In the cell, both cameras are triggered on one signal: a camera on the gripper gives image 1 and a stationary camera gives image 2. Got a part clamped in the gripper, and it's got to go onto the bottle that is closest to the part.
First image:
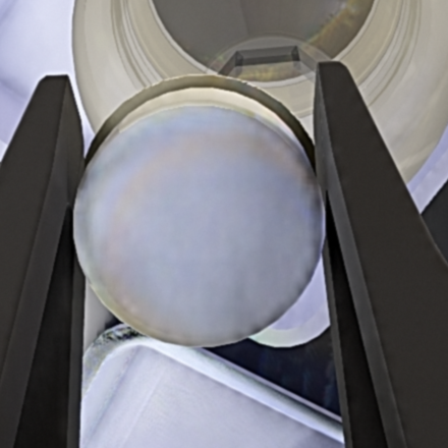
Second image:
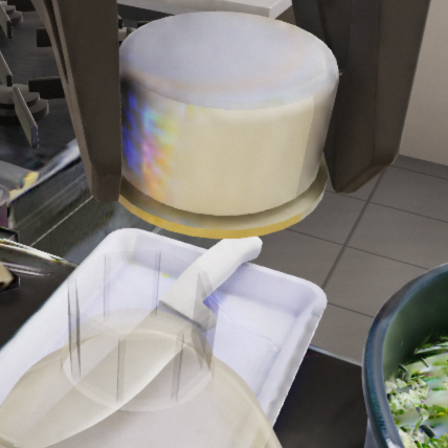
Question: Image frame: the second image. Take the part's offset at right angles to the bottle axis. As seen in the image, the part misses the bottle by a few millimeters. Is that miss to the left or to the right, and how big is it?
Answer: To the right, 9 mm

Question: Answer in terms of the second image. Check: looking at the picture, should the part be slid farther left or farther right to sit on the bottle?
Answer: Farther left

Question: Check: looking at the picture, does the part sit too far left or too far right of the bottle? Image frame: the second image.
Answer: Too far right

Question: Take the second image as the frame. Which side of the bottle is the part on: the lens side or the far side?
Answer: the far side

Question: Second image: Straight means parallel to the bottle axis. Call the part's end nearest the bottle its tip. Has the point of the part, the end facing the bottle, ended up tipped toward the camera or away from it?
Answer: Away from it

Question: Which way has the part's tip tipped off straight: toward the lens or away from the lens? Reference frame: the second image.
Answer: Away from the lens, by 6°.
